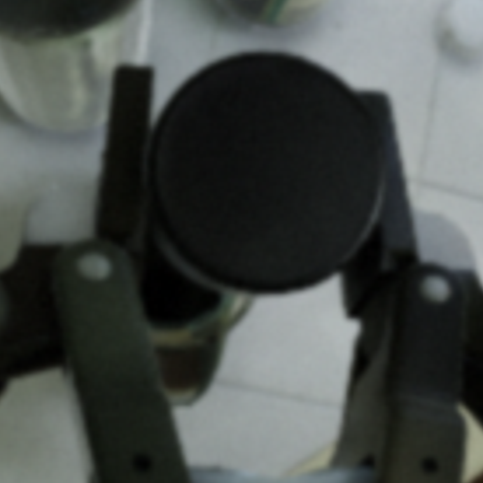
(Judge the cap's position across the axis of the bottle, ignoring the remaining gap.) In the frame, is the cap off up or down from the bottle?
up
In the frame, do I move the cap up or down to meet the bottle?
down
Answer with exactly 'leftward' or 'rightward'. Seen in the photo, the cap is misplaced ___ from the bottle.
rightward
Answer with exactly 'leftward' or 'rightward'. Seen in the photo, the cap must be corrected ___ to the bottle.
leftward
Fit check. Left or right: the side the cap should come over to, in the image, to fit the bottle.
Left
